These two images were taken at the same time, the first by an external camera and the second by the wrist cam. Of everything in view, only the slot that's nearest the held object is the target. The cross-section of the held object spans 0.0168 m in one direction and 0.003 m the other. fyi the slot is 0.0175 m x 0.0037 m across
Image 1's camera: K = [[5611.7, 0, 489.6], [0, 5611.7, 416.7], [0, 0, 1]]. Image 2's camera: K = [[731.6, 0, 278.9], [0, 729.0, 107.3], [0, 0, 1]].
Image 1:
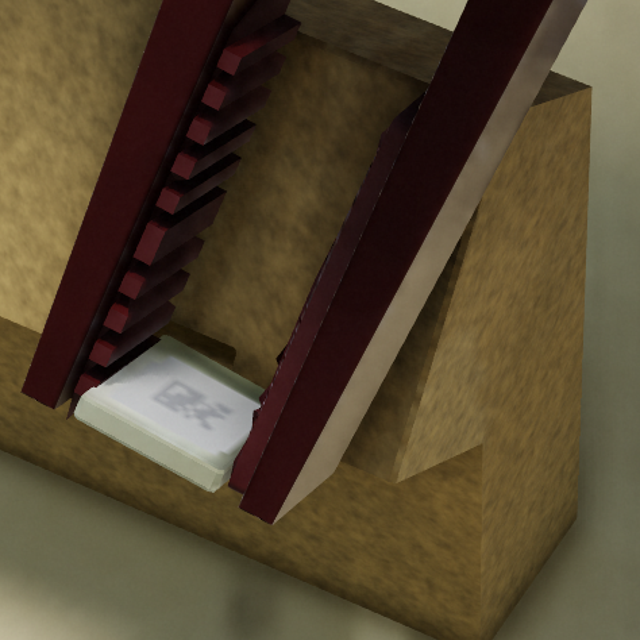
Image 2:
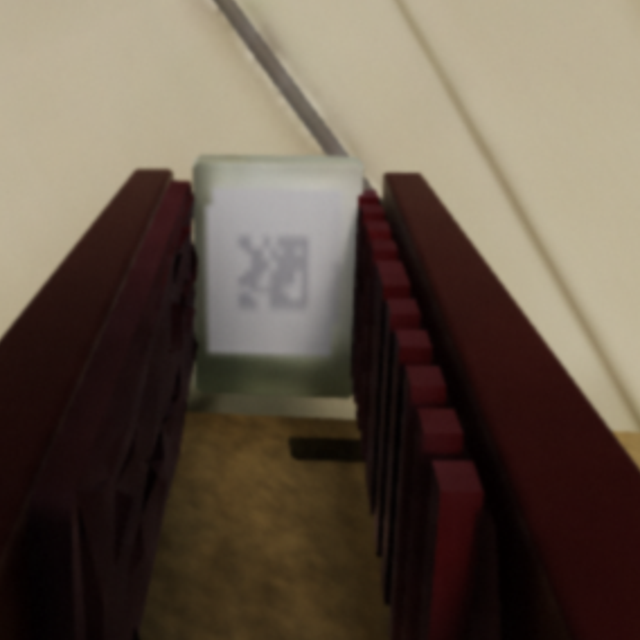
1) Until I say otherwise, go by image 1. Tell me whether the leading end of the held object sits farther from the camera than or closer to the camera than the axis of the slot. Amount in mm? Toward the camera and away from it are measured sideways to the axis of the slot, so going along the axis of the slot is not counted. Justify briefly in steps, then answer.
Image 1: leading end at (227, 380), slot at (162, 334)
Image 2: leading end at (274, 390), slot at (365, 450)
Let g be the gap along the axis, d the offset away from image 1's camera, and s the offset downward in image 1
s ≈ 7.1 mm
In image 1 it looks -4.7 mm out along the axis: 0.47 g + 0.88 d - 0.01 s = -4.7
In image 2 it looks 3.1 mm out along the axis: 0.8 g + 0.54 d + 0.28 s = 3.1
Solving: g = 7.7 mm, d = -9.4 mm
So: 9.4 mm closer

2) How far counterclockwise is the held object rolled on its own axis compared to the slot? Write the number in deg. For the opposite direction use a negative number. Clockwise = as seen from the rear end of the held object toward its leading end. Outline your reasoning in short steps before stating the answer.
Across its leading end, its midline runs from (159, 343) to (296, 418)
Matched to the slot, that would run from (155, 354) to (300, 407)
So it's rolled about 9° clockwise
So: -9

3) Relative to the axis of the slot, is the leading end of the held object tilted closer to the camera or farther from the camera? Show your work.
Leading end at (227, 380)
20 mm back along its center line: (165, 429)
If it were straight, that would be at (143, 414)
The difference has a component of 13.4 px closer to the camera
At about 8.62 px/mm, that's 13.4 / 8.62 = 1.6 mm
Its rear end leans asin(1.6 / 20) = 5° that way, so its leading end points farther from the camera
So: farther

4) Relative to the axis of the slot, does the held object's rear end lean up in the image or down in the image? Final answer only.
down

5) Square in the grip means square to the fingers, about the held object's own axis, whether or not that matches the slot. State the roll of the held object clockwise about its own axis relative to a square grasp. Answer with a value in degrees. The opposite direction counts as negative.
1

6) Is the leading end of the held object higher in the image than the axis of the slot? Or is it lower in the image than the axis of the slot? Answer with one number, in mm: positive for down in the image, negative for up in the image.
7.1

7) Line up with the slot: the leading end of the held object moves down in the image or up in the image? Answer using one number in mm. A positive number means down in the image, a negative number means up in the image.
-7.1
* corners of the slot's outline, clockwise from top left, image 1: (97, 289), (237, 348), (228, 380), (88, 321)
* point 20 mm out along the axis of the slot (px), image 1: (78, 366)
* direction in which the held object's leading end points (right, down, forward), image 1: [0.28, -0.25, 0.93]
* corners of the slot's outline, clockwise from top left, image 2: (287, 436), (433, 442), (444, 465), (292, 459)
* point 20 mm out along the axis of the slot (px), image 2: (399, 291)
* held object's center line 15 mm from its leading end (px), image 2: (277, 259)
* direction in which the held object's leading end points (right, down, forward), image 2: [-0.02, 0.97, 0.22]
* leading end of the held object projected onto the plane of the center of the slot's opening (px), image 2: (264, 451)
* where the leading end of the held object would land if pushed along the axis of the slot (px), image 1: (258, 368)

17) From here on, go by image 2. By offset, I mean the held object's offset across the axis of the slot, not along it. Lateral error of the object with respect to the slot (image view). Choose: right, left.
Left

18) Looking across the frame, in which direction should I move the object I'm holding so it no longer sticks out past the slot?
To the right.

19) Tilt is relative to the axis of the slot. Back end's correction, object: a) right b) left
a

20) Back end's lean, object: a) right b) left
b
